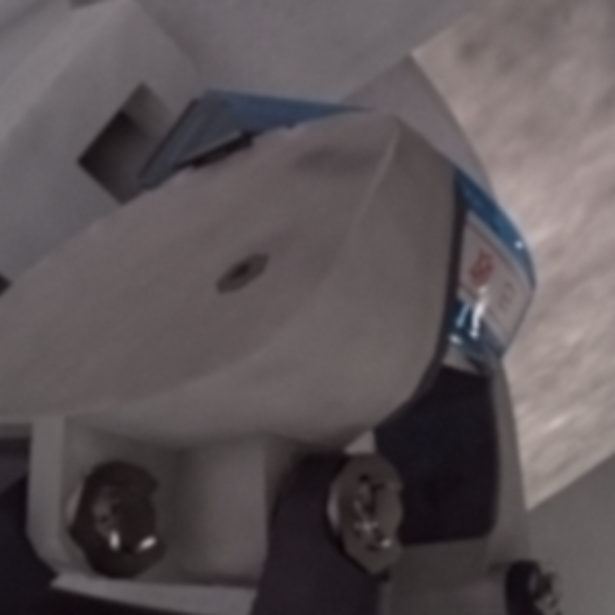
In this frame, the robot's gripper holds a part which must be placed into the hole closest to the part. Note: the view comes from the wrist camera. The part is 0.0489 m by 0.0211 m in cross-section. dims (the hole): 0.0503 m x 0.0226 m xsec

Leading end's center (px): (251, 210)
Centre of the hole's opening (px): (187, 196)
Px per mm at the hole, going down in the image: 4.5
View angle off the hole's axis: 31°
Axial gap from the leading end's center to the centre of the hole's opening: 24.6 mm
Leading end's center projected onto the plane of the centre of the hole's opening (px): (186, 193)
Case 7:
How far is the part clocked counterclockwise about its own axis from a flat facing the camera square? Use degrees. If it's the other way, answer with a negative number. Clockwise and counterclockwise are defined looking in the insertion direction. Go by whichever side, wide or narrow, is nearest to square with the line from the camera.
-20
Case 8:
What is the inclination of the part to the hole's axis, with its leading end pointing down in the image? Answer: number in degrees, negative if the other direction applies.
-1
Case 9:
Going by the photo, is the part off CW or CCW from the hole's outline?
It's off 4° CCW.
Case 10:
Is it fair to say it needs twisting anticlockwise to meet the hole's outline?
No
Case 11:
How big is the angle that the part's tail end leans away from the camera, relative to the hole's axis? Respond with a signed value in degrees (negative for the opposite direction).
-4
